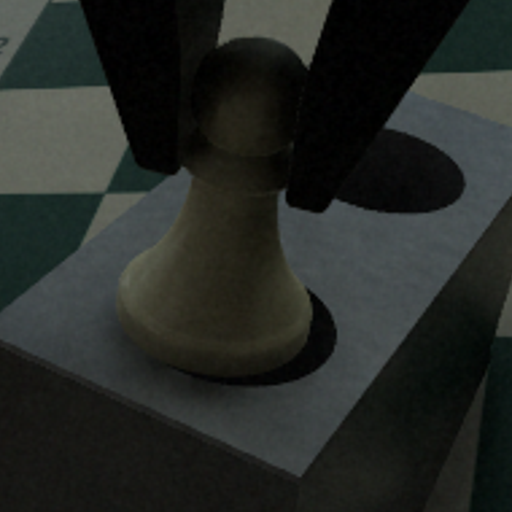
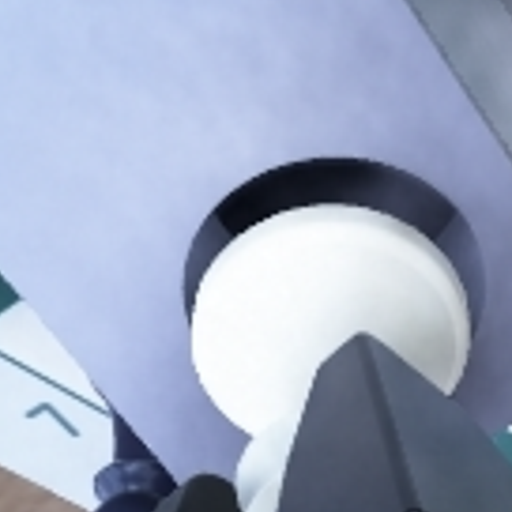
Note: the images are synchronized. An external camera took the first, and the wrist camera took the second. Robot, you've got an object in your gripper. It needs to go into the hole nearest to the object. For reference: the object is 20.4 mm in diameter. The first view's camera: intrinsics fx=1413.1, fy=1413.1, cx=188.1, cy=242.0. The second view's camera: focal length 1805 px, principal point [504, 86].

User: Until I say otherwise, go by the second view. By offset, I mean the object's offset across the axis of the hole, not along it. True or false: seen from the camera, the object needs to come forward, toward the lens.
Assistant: True

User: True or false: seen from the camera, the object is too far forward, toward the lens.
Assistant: False
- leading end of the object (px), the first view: [211, 320]
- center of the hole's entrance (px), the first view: [231, 318]
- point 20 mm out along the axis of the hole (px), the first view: [261, 156]
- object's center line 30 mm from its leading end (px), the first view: [257, 65]
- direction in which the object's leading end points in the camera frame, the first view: [-0.13, 0.83, 0.54]
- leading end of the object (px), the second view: [331, 317]
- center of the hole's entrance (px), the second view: [335, 290]
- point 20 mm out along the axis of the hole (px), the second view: [334, 457]
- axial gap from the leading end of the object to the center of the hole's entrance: 0 mm
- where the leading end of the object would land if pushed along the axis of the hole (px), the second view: [331, 316]
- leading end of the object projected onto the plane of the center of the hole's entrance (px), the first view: [211, 321]
